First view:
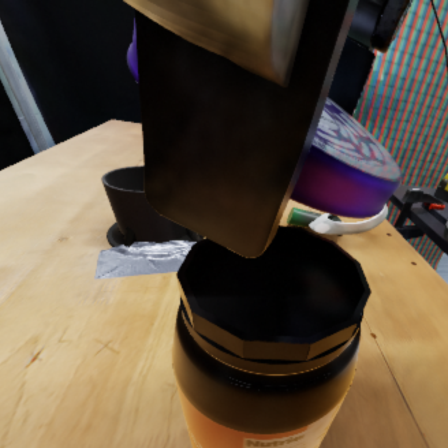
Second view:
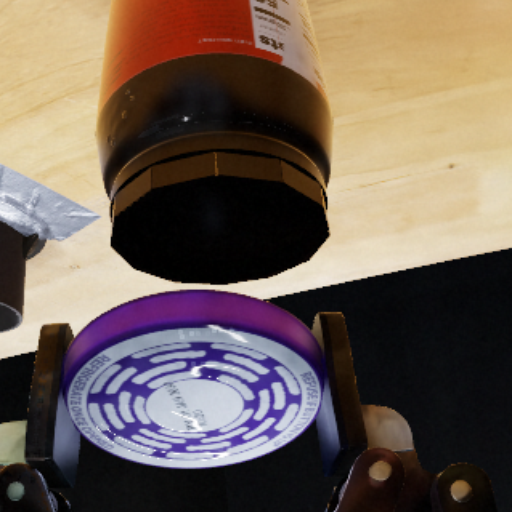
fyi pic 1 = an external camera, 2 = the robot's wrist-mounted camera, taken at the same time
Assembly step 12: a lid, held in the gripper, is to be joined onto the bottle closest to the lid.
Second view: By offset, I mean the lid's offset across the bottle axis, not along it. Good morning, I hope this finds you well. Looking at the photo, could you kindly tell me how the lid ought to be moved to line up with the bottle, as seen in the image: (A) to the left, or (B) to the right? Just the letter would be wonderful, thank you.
B
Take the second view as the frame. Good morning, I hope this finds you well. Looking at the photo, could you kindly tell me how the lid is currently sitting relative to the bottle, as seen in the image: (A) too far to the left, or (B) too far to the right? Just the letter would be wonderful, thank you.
A
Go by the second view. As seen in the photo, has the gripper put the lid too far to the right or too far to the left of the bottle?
It has put it too far to the left.
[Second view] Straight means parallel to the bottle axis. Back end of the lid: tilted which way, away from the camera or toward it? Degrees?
Toward the camera, 21°
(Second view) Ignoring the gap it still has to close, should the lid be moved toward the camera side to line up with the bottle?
Yes
